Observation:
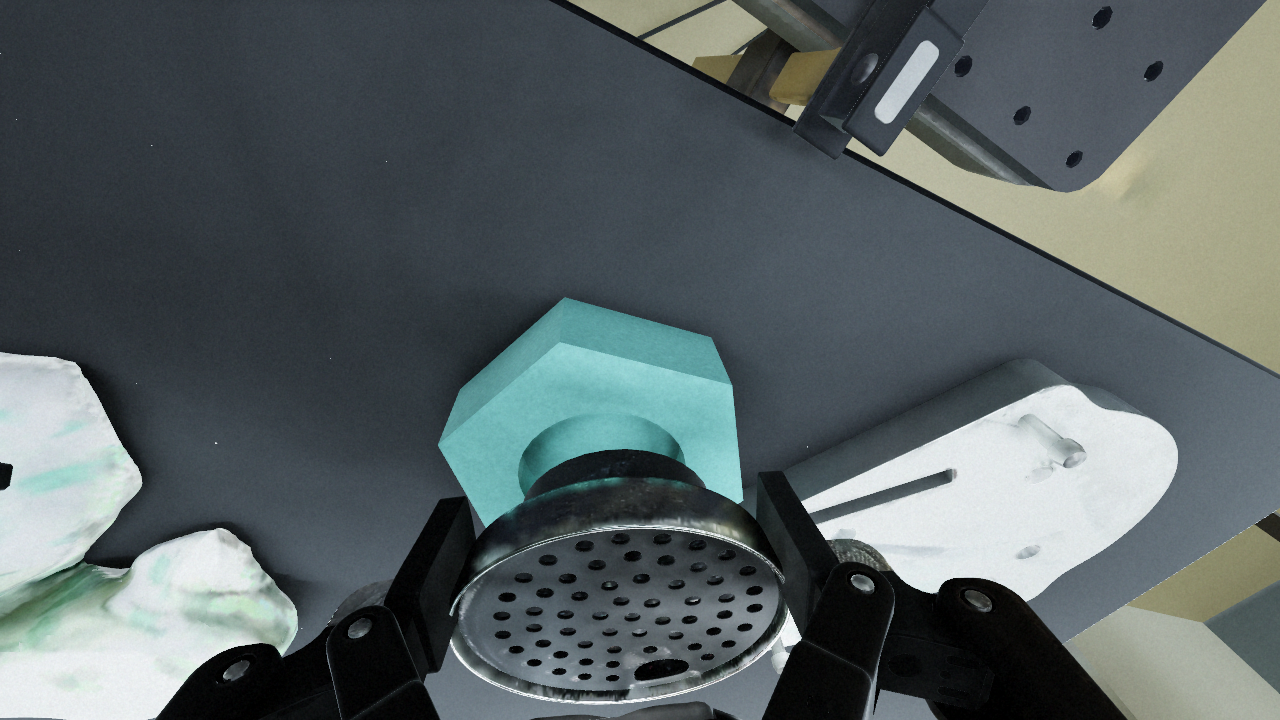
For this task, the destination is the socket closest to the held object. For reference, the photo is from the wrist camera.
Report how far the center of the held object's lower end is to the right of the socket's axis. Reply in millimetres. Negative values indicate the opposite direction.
4.4
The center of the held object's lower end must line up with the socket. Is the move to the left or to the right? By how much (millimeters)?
Left, 4.4 mm
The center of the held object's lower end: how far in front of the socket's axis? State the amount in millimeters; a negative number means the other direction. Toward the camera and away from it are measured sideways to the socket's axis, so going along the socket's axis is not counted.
14.6
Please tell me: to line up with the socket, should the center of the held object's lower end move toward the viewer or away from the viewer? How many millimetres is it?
Away, 14.6 mm
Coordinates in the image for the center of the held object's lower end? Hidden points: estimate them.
(617, 515)
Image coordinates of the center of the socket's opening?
(603, 476)
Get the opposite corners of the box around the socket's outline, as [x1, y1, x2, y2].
[518, 412, 686, 529]
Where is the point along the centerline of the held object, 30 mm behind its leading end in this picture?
(622, 606)
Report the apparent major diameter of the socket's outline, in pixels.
168 px
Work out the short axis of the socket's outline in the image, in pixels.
117 px
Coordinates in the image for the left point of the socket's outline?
(518, 481)
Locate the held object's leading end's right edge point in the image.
(710, 509)
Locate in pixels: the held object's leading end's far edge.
(618, 570)
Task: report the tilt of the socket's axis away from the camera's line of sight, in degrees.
46 degrees
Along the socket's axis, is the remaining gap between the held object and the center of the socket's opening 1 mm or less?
No
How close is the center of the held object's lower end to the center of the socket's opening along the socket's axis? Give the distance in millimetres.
31.7 mm
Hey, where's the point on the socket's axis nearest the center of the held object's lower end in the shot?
(605, 544)
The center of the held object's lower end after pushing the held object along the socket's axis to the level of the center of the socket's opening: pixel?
(613, 448)
